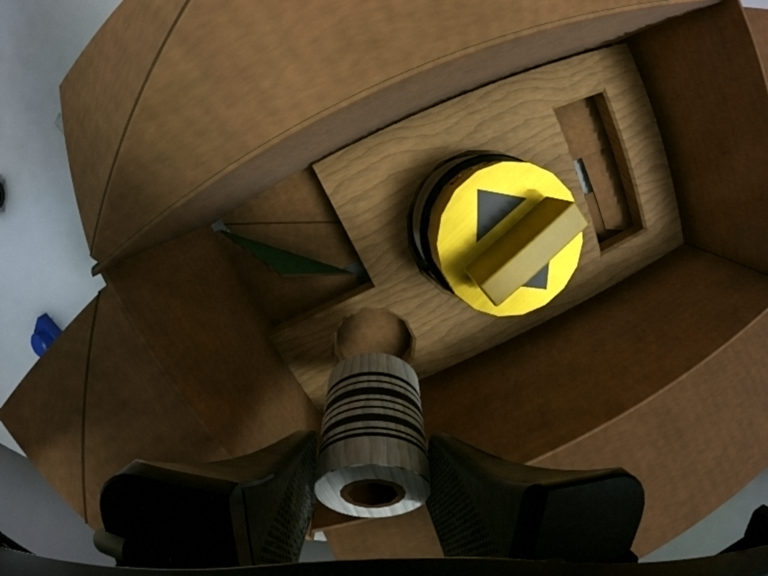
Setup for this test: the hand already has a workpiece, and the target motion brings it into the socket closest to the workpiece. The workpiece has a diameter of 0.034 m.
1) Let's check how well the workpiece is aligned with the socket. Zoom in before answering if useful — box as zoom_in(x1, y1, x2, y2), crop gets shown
zoom_in(190, 120, 540, 470)
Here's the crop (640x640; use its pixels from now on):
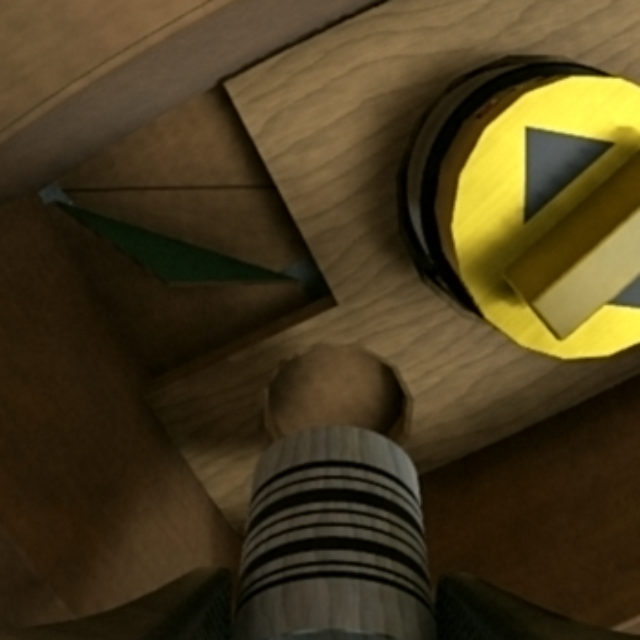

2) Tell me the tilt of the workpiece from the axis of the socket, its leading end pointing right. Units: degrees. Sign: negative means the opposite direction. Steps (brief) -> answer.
Leading end at x=334, y=486
30 mm back along its center line: x=334, y=606
If it were straight, that would be at x=333, y=583
The difference has a component of 0.7 px right
At about 5.86 px/mm, that's 0.7 / 5.86 = 0.1 mm
Its rear end leans asin(0.1 / 30) = 0° that way
=> 0

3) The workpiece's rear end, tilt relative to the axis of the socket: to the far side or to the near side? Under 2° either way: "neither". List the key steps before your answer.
Leading end at x=334, y=486
30 mm back along its center line: x=334, y=606
If it were straight, that would be at x=333, y=583
The difference has a component of 24.7 px to the far side
At about 4.15 px/mm, that's 24.7 / 4.15 = 6.0 mm
Its rear end leans asin(6.0 / 30) = 12° that way, so its leading end points to the near side
=> far side

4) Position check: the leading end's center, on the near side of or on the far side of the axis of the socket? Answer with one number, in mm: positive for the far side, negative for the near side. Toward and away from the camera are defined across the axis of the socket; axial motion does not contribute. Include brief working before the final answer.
Leading end at x=334, y=486, socket at x=335, y=414
Gap along the axis ≈ 36.6 mm
Pushed straight in, it lands at x=335, y=407
Its miss has a component of 7.5 px to the near side
Scale that way ≈ 3.47 px/mm
Offset = 7.5 / 3.47 = 2.2 mm
=> -2.2
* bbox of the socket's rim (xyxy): [260, 345, 410, 477]
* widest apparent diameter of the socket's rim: 151 px
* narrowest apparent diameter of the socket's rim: 133 px
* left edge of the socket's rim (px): x=259, y=413
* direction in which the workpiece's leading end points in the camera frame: [-0.02, -0.50, 0.87]
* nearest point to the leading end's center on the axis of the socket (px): x=334, y=495
